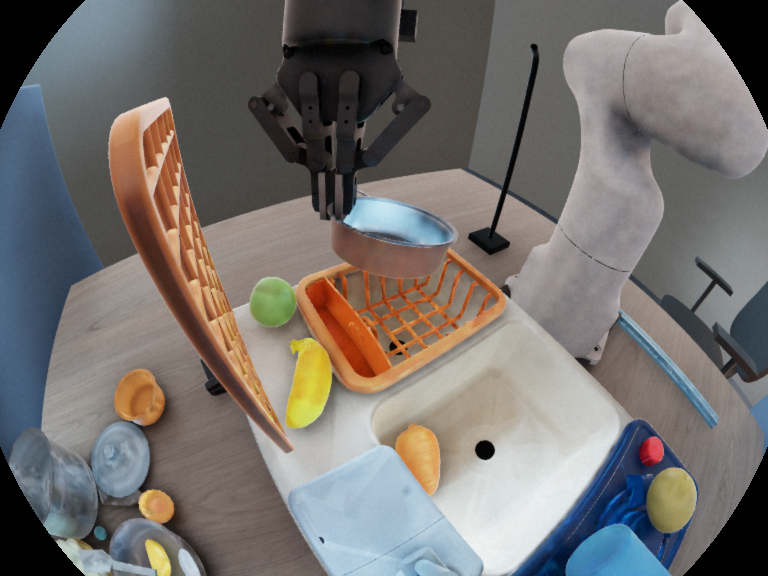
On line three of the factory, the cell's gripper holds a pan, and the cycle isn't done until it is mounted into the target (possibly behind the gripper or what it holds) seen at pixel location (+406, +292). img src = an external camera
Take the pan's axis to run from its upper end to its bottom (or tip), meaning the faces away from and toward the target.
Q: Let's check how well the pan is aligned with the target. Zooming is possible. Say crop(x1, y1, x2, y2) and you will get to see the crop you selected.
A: crop(150, 100, 570, 520)
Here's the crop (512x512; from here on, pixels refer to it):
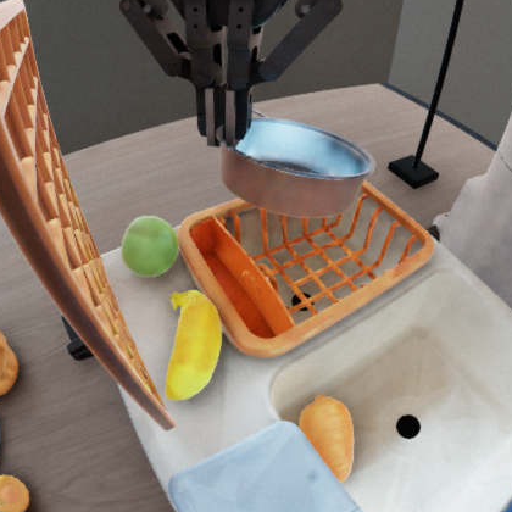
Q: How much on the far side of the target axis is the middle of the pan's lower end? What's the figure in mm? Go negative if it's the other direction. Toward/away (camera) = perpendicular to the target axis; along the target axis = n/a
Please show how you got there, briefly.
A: Bottom at x=287, y=184, target at x=312, y=235
Gap along the axis ≈ 29.2 mm
Pushed straight in, it lands at x=284, y=218
Its miss has a component of 13.3 px further from the camera
Scale that way ≈ 1.0 px/mm
Offset = 13.3 / 1.0 = 13.3 mm
So: 13.3
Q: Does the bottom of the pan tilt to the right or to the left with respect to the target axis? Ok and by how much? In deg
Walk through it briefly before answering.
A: Bottom at x=287, y=184
20 mm back along its center line: x=294, y=155
If it were straight, that would be at x=289, y=158
The difference has a component of 3.9 px to the right
At about 1.63 px/mm, that's 3.9 / 1.63 = 2.4 mm
Its upper end leans asin(2.4 / 20) = 7° that way, so its bottom points to the left
So: Left, 7 degrees
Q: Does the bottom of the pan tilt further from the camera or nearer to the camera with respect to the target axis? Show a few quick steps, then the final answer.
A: If it were straight, the pan would be seen about 54° from end-on
It's seen about 66° from end-on
Its upper end leans 66 - 54 = 12° further from the camera, so its bottom points nearer to the camera
So: Nearer
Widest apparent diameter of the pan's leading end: 134 px
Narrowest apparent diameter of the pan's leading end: 56 px
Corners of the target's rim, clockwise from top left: x=182, y=224, x=343, y=168, x=434, y=244, x=258, y=345
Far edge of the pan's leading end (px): x=290, y=161
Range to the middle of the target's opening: 23.3 cm
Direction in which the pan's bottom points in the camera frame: [-0.20, 0.83, 0.52]
